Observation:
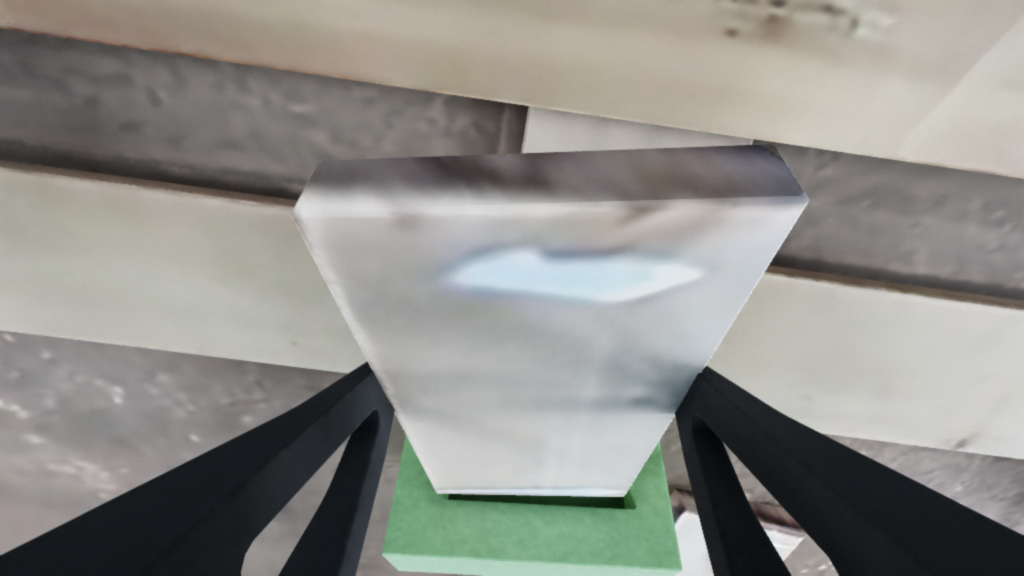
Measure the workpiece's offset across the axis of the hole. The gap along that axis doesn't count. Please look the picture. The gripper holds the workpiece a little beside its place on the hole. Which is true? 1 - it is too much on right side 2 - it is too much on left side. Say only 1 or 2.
2

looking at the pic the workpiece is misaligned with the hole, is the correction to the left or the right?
to the right

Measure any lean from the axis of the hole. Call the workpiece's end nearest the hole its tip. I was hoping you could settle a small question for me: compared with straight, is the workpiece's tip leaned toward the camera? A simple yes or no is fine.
No

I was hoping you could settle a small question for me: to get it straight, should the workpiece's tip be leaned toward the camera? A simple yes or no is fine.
Yes

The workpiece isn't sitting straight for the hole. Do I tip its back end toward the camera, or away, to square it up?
Away

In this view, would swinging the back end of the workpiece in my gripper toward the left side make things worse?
Yes

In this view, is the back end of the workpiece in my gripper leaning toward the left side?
Yes
